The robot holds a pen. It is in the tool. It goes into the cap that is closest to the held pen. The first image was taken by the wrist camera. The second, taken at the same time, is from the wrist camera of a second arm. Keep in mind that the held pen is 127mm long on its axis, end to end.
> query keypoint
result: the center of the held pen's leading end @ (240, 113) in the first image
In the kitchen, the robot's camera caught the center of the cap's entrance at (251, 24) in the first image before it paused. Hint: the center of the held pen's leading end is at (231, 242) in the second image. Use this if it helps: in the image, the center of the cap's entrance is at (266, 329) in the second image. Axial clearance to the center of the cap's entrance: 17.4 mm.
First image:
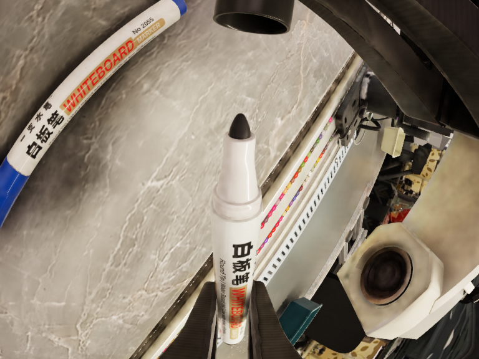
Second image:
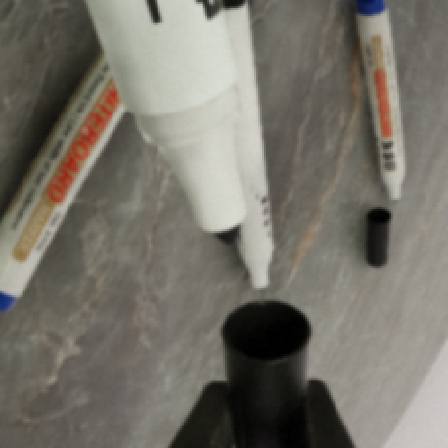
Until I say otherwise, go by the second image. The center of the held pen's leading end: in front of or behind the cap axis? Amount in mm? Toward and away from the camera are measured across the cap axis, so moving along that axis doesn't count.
1 mm in front

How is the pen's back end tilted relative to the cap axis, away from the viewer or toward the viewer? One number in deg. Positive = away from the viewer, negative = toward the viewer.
-6.0

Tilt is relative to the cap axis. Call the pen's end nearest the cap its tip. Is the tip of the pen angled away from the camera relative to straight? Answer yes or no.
yes
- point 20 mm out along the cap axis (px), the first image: (235, 128)
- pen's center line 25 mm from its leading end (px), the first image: (236, 207)
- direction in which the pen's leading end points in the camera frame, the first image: [0.04, -0.83, -0.55]
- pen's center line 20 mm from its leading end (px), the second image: (189, 114)
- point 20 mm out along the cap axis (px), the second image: (264, 223)
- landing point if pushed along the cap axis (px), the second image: (237, 333)
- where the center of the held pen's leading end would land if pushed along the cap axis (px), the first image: (253, 30)
